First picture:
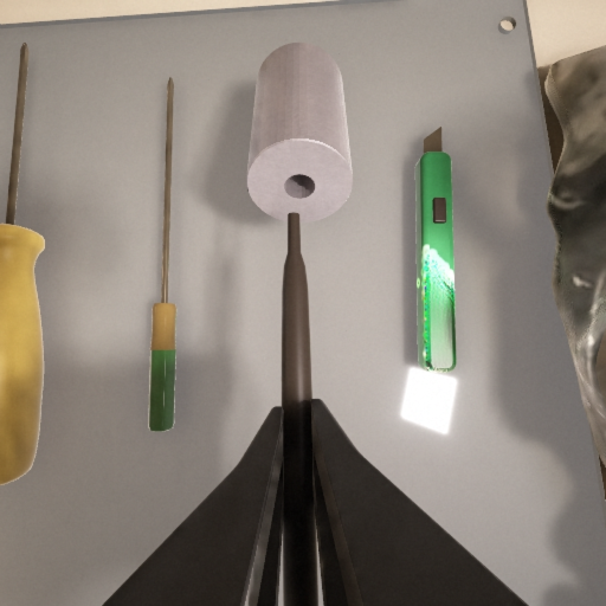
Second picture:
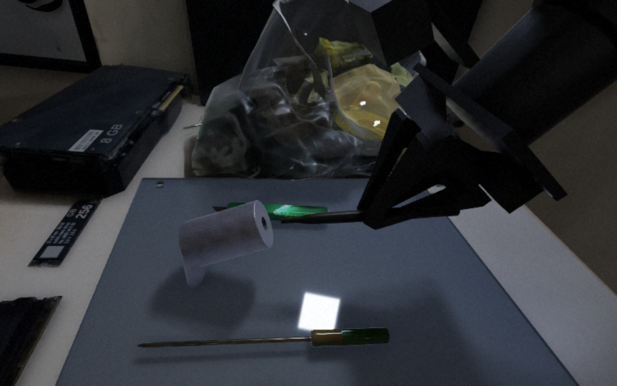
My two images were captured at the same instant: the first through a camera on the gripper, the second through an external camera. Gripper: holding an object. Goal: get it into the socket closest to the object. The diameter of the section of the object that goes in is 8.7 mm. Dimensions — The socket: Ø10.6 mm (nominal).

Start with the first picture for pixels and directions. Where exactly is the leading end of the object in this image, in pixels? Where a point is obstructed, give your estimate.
[293, 215]

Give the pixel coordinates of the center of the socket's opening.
[299, 186]

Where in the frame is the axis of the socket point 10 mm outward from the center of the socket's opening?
[299, 208]

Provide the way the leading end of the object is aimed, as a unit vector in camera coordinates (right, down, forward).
[-0.02, -0.98, 0.21]

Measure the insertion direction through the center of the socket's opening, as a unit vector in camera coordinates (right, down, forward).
[-0.01, -0.86, 0.51]

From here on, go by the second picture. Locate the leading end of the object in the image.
[280, 221]

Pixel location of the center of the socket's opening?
[264, 223]

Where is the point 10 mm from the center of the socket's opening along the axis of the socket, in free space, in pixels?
[277, 220]

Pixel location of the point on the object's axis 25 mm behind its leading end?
[314, 219]

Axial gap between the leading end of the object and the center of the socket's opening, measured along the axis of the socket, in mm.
12.8 mm

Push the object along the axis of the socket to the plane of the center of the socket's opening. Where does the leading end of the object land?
[264, 225]

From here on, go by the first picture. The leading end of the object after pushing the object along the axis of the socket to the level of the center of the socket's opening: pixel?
[293, 187]

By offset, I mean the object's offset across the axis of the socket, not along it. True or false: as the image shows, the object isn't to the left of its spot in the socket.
False

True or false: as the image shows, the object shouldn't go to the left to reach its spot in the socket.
True

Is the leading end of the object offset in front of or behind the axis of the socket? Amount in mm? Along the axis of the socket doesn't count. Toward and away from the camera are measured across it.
behind, 0.4 mm

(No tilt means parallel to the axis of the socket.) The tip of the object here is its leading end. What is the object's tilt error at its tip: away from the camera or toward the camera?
The tip is off by 18° toward the camera.

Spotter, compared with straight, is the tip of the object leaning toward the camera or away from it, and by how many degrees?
Toward the camera, 18°

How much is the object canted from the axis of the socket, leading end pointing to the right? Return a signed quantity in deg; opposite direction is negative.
-1
